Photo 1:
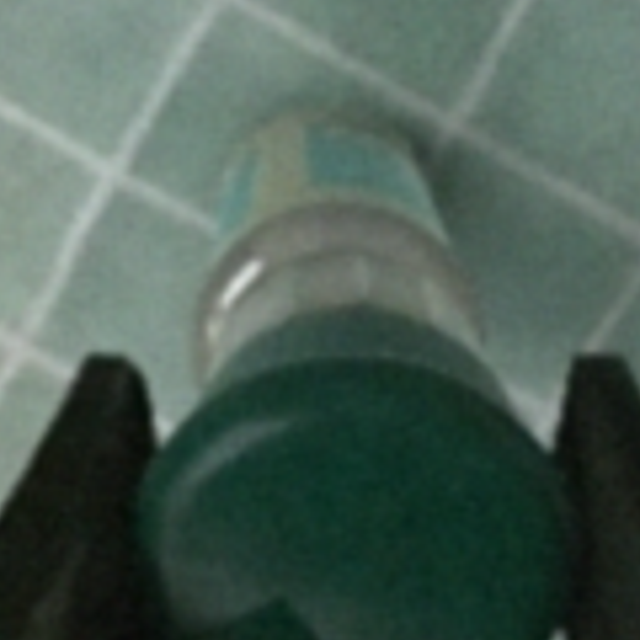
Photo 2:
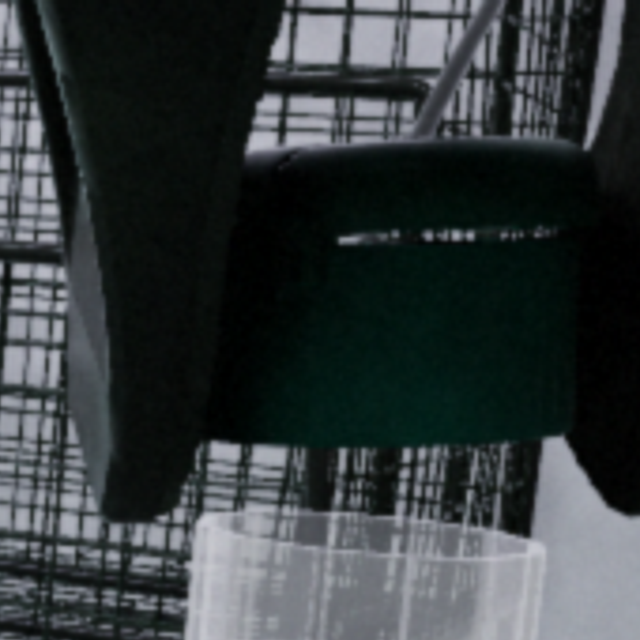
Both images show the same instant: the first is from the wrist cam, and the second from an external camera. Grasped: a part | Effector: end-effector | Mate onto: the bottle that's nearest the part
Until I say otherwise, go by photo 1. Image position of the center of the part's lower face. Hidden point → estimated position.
(355, 468)
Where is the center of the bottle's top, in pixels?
(351, 430)
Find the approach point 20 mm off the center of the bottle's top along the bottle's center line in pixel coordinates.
(362, 521)
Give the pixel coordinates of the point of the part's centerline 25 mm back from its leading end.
(343, 598)
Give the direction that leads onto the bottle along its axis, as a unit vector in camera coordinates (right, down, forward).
[-0.06, -0.12, 0.99]
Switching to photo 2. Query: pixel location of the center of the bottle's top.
(368, 532)
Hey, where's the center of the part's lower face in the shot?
(378, 433)
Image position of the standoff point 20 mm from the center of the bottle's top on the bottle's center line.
(391, 307)
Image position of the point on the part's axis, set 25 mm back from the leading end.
(382, 145)
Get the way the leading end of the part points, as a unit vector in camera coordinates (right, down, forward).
[0.03, 0.98, 0.19]
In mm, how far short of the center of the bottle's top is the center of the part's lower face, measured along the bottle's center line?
8.9 mm
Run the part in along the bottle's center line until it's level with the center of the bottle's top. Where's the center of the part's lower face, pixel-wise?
(368, 532)
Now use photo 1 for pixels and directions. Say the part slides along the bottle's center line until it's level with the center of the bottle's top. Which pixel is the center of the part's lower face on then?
(351, 430)
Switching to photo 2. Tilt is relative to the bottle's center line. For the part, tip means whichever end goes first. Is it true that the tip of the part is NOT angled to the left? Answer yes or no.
yes
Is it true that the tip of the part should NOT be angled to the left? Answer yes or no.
no
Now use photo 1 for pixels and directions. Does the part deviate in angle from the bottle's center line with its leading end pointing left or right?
Right
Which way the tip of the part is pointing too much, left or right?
It points too much to the right.
